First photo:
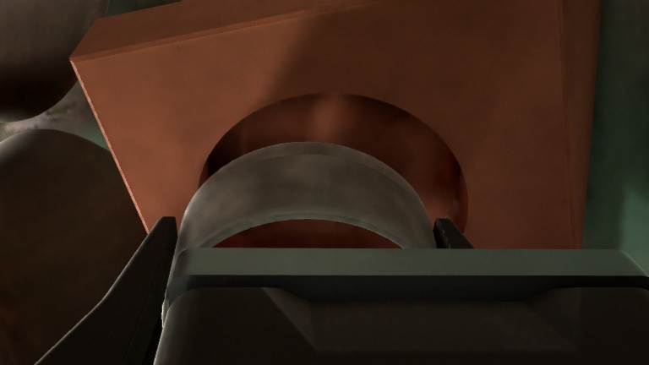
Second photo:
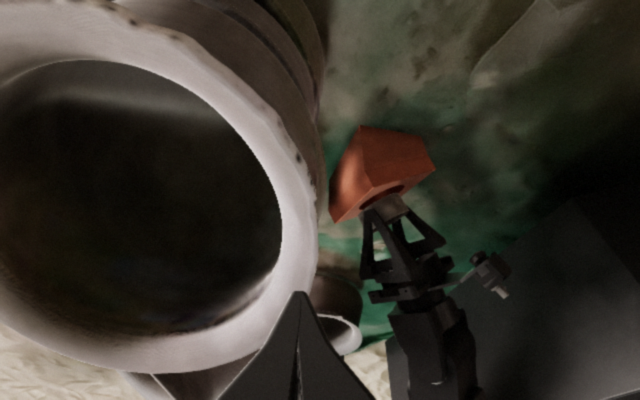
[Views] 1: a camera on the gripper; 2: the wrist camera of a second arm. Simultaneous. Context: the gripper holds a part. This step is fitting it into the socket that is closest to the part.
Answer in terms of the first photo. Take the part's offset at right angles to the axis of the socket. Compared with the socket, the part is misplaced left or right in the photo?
Left
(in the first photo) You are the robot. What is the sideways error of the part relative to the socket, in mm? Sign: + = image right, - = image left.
-5.3 mm
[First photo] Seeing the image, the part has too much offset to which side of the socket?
The left
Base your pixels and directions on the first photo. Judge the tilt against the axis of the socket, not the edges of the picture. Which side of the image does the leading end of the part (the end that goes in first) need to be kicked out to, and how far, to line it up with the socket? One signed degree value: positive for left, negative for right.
-3°
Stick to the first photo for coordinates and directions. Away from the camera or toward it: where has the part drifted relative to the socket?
Away from it
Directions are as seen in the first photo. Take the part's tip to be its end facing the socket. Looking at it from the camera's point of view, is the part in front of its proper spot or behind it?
behind
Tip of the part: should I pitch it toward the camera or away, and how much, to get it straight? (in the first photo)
Toward, 2°
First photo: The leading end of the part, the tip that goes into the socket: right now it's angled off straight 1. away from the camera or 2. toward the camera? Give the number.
1
